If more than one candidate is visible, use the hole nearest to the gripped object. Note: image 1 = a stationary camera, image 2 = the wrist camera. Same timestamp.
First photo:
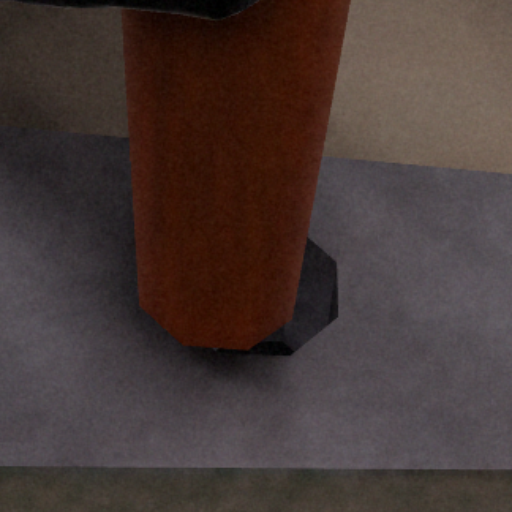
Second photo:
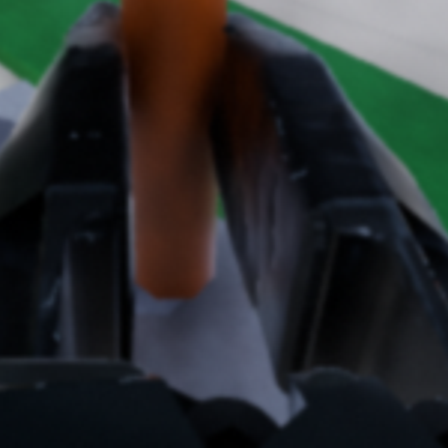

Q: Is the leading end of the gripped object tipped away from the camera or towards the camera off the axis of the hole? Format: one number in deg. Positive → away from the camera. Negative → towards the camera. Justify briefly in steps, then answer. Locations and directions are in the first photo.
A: If it were straight, the gripped object would be seen about 34° from end-on
It's seen about 39° from end-on
Its top leans 39 - 34 = 5° away from the camera, so its leading end points towards the camera
=> -5
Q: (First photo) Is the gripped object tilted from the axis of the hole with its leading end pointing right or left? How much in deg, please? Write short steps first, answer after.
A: Leading end at [218, 291]
20 mm back along its center line: [228, 140]
If it were straight, that would be at [210, 154]
The difference has a component of 17.9 px right
At about 12.41 px/mm, that's 17.9 / 12.41 = 1.4 mm
Its top leans asin(1.4 / 20) = 4° that way, so its leading end points left
=> 4 degrees left
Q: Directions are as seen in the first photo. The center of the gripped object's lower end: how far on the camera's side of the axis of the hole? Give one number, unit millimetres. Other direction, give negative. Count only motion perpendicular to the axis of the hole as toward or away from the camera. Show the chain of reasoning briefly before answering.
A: The first photo: leading end at [218, 291], hole at [256, 284]
The second photo: leading end at [170, 264], hole at [143, 271]
Let g be the gap along the axis, d the offset away from the first photo's camera, and s the offset to the right in the first photo
s ≈ -3.9 mm
In the first photo it looks -0.8 mm out along the axis: 0.57 g + 0.82 d + 0.03 s = -0.8
In the second photo it looks 2.1 mm out along the axis: 0.65 g - 0.64 d + 0.4 s = 2.1
Solving: g = 2.9 mm, d = -2.8 mm
=> 2.8
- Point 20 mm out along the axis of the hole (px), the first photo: [257, 155]
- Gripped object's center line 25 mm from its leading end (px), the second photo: [171, 160]
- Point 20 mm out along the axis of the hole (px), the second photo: [154, 189]
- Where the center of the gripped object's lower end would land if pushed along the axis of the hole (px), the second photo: [168, 274]
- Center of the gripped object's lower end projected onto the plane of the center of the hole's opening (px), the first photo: [219, 305]
